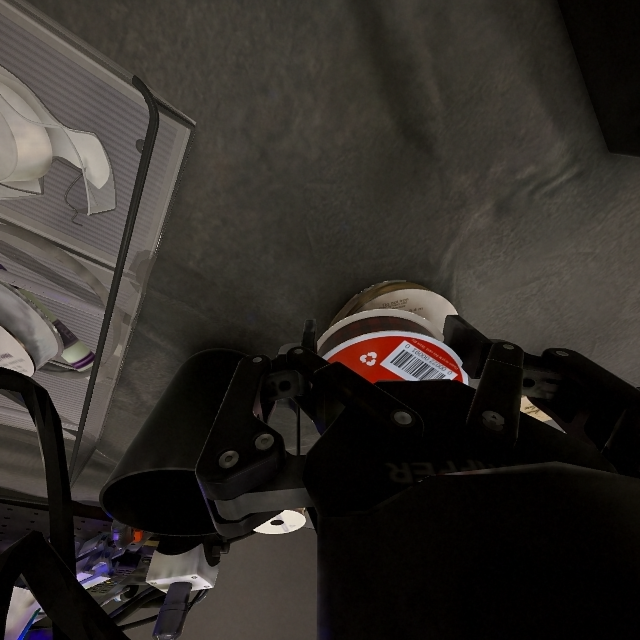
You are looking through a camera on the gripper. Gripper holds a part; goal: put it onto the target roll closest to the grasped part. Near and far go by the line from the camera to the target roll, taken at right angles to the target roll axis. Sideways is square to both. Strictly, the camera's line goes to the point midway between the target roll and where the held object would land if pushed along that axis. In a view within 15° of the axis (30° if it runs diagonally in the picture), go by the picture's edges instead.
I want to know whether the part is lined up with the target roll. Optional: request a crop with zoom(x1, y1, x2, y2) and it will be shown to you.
zoom(250, 270, 490, 510)
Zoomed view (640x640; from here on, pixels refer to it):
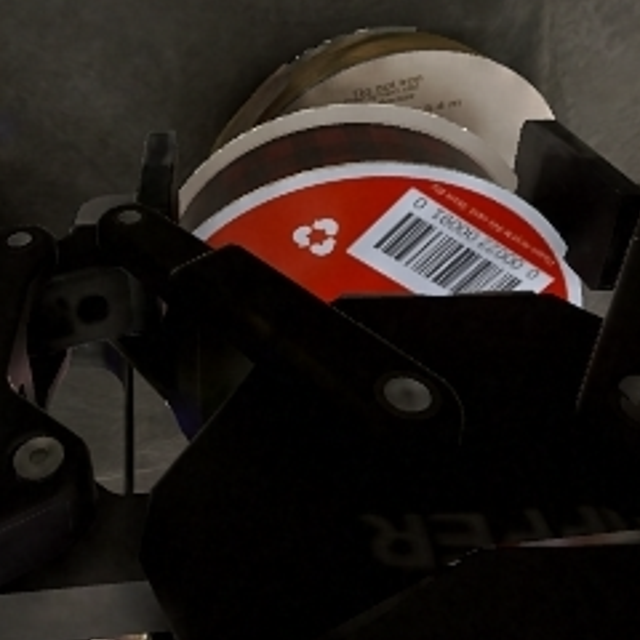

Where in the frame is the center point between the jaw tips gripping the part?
(338, 141)

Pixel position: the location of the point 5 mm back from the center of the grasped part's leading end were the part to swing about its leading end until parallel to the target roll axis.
(344, 285)

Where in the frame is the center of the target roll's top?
(346, 215)

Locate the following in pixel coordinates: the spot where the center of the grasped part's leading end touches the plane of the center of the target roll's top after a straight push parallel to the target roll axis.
(317, 214)

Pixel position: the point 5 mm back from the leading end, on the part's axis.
(342, 284)

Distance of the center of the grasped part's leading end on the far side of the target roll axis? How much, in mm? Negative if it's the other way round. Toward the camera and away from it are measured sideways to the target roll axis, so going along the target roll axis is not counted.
-4.3

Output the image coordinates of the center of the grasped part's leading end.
(339, 271)

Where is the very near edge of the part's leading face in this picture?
(274, 117)

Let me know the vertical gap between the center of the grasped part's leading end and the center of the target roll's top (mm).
24.0 mm

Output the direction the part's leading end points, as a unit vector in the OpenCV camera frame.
[0.02, -0.47, 0.88]

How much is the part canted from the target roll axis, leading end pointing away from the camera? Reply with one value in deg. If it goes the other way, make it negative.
5.3

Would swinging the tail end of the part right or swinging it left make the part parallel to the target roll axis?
Right

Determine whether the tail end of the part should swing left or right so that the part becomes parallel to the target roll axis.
Right
